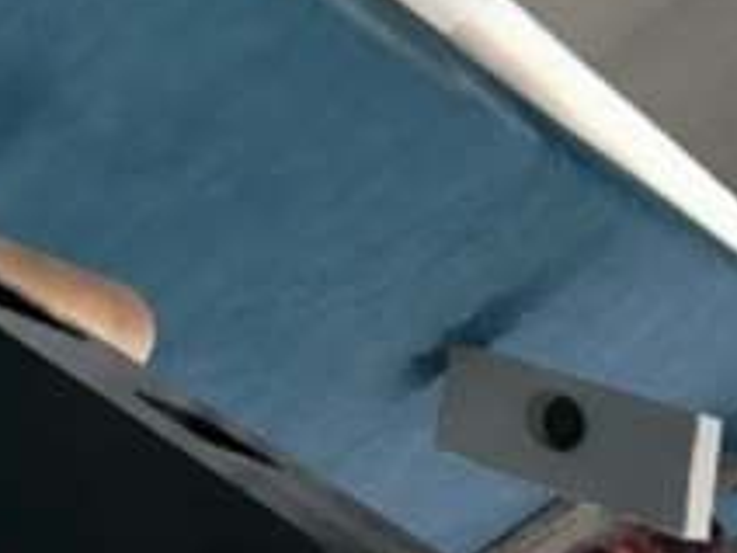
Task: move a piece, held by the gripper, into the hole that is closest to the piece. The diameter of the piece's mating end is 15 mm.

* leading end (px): (125, 336)
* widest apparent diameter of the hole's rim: 68 px
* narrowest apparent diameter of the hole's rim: 57 px
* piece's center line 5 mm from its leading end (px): (107, 329)
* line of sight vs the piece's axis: 36 degrees
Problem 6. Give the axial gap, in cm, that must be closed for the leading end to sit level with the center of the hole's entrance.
Hard to tell from nearly end-on: about 21.9 to 26.7 cm. A side view would settle it.
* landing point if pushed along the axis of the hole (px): (548, 438)
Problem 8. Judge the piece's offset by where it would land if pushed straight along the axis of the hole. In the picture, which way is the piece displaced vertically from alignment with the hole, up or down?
Down
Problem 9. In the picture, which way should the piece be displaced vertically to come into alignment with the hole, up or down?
Up
